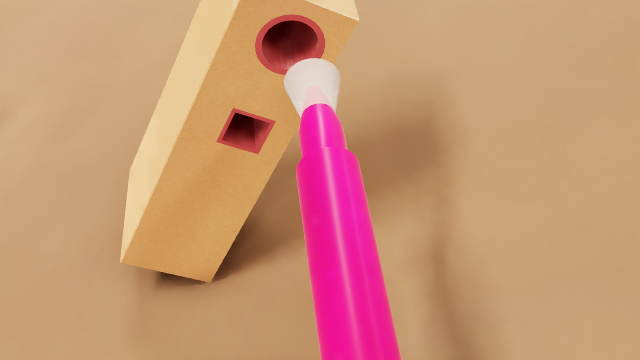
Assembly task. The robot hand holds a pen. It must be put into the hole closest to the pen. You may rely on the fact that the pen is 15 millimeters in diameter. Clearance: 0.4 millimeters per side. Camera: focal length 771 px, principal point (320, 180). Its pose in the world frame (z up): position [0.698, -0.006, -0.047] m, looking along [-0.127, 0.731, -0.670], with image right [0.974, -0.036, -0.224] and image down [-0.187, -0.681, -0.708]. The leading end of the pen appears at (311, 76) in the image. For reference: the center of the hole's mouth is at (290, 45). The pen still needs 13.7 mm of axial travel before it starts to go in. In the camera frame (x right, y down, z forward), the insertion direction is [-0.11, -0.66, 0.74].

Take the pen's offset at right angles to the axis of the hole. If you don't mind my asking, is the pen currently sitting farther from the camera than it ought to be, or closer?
farther
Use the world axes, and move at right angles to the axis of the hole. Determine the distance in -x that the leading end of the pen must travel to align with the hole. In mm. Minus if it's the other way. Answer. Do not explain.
4.0
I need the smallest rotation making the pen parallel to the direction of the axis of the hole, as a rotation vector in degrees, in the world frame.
[-4, 0, 1]
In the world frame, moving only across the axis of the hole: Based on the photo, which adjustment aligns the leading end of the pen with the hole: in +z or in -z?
+z
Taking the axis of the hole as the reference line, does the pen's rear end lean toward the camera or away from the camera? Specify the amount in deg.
Away, 4°
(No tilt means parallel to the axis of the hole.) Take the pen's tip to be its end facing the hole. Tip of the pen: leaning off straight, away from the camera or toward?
Toward
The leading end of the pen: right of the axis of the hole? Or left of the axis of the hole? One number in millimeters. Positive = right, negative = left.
4.2
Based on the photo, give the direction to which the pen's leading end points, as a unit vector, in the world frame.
[-0.07, 1.00, 0.07]
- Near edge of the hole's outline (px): (285, 20)
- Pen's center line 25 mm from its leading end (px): (322, 140)
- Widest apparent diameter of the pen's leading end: 53 px
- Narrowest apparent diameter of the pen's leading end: 41 px
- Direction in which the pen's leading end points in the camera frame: [-0.12, -0.72, 0.69]
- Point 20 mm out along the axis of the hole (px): (296, 87)
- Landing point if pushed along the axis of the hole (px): (306, 48)
